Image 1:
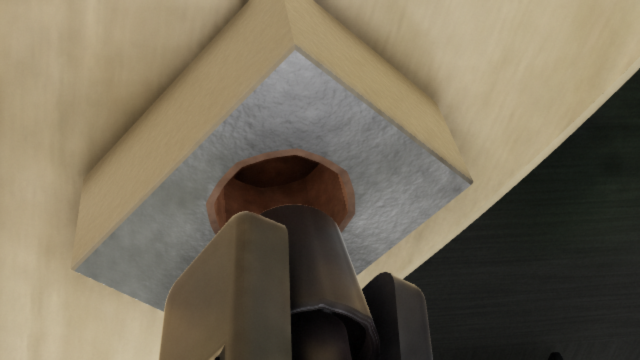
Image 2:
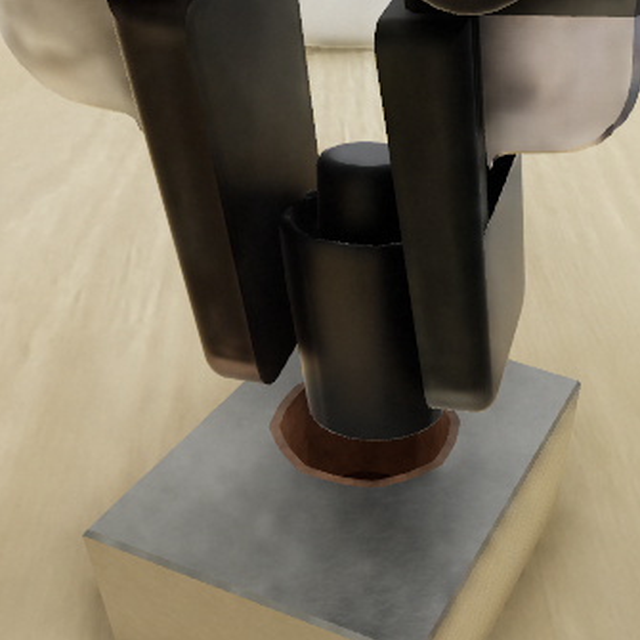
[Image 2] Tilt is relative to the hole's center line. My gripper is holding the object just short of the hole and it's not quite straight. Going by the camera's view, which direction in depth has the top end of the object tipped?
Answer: Away from the camera
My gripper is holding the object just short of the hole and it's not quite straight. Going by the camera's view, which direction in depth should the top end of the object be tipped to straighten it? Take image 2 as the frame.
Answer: Toward the camera
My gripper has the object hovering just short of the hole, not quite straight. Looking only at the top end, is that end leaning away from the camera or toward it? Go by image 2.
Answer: Away from the camera.
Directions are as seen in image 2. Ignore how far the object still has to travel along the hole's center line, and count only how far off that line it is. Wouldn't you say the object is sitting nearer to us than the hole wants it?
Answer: Yes
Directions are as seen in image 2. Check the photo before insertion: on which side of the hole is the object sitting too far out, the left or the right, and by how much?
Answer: The right, 1.3 mm
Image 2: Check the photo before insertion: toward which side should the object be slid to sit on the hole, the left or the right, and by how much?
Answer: The left, 1.3 mm
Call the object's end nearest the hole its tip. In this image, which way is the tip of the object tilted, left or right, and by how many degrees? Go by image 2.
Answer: Right, 2 degrees
